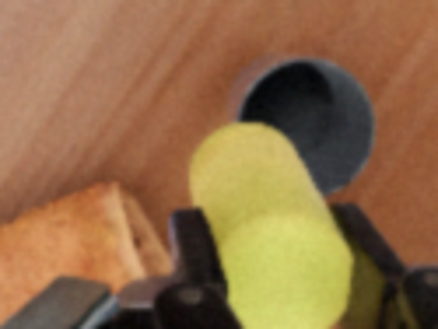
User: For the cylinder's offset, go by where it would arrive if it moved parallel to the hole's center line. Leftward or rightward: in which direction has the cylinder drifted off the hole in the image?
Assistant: Leftward
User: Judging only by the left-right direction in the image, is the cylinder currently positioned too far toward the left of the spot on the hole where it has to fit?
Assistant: Yes
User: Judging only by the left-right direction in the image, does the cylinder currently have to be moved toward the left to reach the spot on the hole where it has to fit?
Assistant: No
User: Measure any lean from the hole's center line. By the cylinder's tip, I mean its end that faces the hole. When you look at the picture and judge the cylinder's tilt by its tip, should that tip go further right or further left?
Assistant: The tip should go further right.
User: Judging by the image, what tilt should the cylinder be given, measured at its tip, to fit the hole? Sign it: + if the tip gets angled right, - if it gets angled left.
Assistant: 4°
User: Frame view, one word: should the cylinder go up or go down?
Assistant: up
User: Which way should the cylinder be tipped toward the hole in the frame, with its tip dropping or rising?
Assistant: dropping
